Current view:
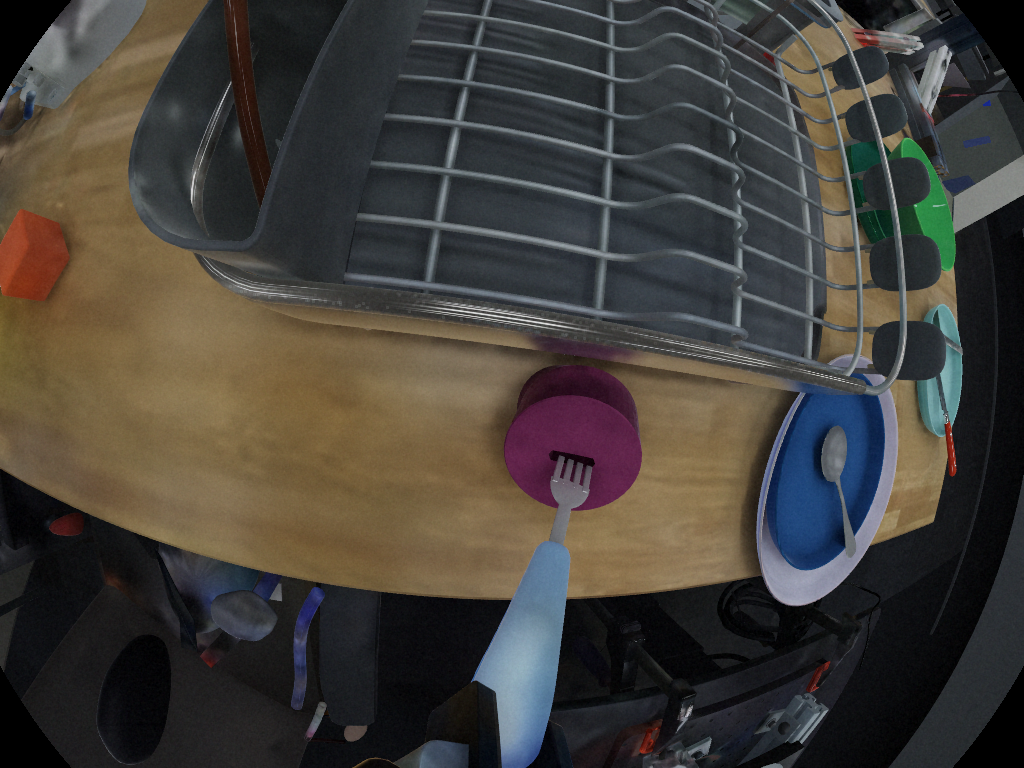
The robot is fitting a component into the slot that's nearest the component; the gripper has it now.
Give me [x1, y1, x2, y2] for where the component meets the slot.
[490, 420, 650, 580]
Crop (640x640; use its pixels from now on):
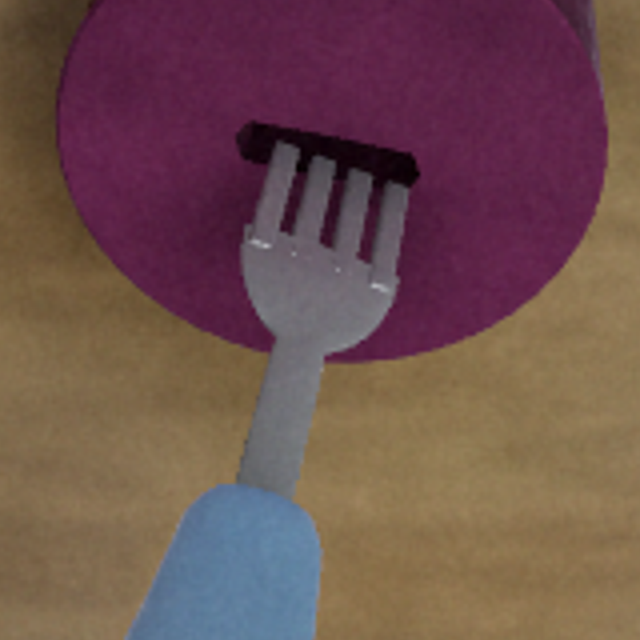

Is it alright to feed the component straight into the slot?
Not yet. Tilt the component's rear end 2° right and 3° to the near side, pivoting on its leading end. Shift the component 2.1 mm left. Then push it straight in.

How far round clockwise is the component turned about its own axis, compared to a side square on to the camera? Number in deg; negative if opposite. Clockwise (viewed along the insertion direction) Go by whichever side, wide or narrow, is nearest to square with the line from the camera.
+10

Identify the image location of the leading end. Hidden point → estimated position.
[342, 166]

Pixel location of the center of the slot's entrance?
[327, 156]

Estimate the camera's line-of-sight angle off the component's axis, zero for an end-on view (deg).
38°

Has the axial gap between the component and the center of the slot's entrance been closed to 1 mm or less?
Yes

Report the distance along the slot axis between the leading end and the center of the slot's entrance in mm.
0.8 mm

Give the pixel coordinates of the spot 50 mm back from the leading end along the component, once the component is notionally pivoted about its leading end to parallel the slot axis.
[296, 453]

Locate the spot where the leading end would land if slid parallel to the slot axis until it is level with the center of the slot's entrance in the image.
[343, 162]

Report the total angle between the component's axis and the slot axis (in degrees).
4°
